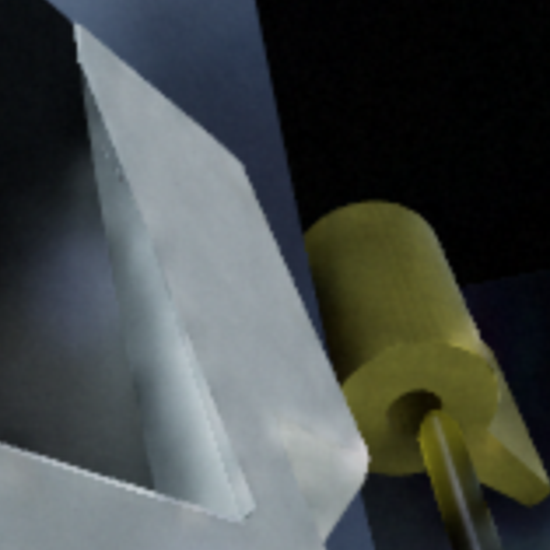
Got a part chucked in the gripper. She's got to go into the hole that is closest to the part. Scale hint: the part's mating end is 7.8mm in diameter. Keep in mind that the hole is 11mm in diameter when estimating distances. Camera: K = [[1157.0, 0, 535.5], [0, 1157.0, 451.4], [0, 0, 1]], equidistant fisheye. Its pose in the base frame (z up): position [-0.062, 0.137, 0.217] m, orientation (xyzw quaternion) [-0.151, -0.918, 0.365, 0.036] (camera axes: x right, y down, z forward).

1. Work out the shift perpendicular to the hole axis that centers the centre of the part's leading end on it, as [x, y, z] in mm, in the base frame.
[3.2, 0.0, -0.1]

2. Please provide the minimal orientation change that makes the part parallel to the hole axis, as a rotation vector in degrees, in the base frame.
[-6, 0, 2]
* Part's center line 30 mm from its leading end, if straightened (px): (477, 535)

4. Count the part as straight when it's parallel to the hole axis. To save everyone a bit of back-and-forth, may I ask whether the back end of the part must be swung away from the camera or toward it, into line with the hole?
Away

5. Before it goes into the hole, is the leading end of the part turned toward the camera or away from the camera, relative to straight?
away

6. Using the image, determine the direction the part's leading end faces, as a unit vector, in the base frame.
[-0.04, -0.99, -0.11]

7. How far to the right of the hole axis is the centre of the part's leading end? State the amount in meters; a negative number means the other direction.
0.0032

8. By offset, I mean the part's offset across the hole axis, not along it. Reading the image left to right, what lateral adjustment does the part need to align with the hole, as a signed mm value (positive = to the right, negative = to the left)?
-3.2 mm
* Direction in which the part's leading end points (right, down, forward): [-0.26, -0.62, 0.74]
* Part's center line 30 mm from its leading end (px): (468, 523)

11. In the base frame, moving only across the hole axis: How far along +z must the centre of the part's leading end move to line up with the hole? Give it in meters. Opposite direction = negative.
-0.0001
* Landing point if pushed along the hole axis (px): (430, 407)
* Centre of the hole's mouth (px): (414, 412)
